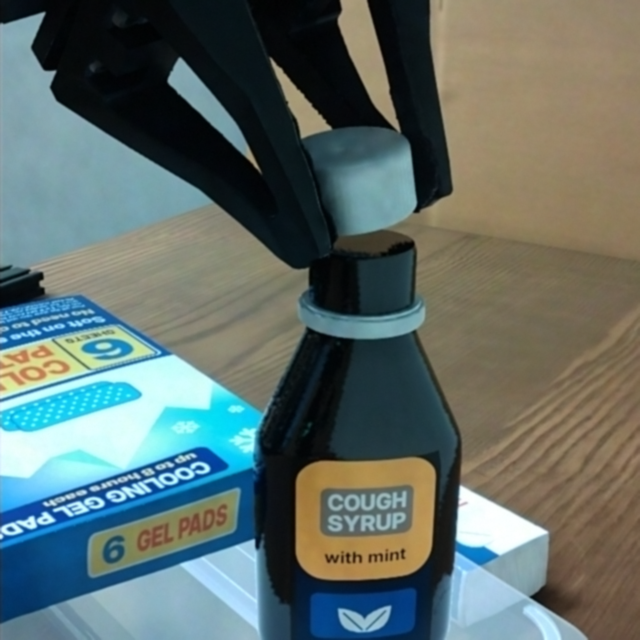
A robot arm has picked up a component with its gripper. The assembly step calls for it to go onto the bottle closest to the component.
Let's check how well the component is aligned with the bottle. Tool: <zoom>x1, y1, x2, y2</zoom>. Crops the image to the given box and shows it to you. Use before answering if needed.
<zoom>200, 60, 440, 300</zoom>
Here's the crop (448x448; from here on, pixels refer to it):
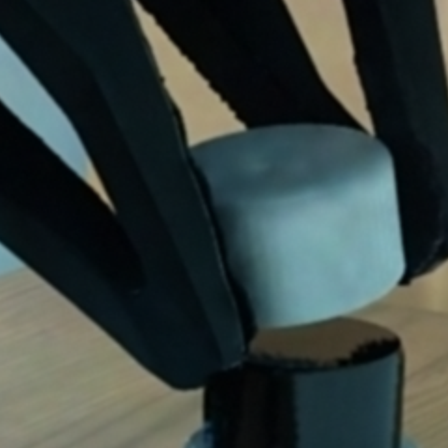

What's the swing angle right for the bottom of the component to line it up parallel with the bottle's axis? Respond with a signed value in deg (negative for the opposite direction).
-8

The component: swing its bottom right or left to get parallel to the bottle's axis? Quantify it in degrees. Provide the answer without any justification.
left, 8°

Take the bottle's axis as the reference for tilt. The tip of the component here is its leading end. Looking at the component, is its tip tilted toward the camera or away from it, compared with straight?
away

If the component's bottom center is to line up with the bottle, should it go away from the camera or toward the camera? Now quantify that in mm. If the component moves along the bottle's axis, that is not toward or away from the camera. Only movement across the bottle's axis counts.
toward, 4.2 mm

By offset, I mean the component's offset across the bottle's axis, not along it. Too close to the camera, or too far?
Too far.
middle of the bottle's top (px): (304, 338)
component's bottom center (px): (282, 279)
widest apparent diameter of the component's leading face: 243 px
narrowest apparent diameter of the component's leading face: 90 px
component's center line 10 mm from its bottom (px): (273, 204)
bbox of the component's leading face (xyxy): [163, 234, 404, 329]
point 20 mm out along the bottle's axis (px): (309, 179)
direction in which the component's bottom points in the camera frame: [0.13, 0.88, 0.45]
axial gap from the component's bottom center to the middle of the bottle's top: 6.4 mm
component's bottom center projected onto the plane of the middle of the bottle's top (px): (281, 329)
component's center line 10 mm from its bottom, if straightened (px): (284, 200)
